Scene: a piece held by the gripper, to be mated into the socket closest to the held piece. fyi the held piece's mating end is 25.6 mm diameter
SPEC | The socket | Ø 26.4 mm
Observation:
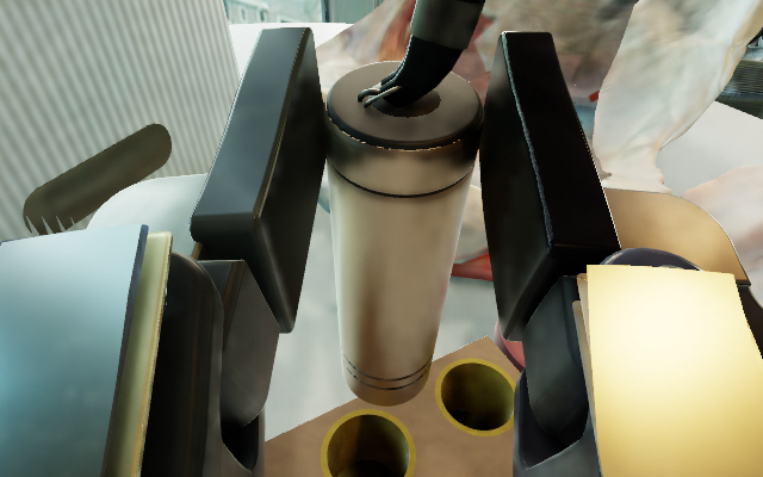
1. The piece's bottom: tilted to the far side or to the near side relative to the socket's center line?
Far side
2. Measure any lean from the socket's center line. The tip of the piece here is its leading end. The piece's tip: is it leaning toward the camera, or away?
away
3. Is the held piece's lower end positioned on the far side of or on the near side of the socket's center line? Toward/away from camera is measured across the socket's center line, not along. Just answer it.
Far side
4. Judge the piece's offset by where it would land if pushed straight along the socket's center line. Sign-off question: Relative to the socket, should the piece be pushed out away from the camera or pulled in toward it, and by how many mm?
In toward the camera, 11.5 mm
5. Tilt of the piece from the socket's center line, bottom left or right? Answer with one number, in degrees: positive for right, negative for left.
0
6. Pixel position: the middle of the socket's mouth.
(368, 453)
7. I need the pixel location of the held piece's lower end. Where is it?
(385, 365)
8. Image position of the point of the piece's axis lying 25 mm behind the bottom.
(388, 318)
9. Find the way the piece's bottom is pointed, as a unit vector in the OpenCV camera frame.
[-0.03, 0.67, 0.74]
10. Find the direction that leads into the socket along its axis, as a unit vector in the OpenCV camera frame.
[-0.03, 0.75, 0.66]
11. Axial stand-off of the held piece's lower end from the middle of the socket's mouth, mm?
32.1 mm
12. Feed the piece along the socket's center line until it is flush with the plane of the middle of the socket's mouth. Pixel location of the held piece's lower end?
(381, 419)
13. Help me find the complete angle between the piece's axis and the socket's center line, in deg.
6
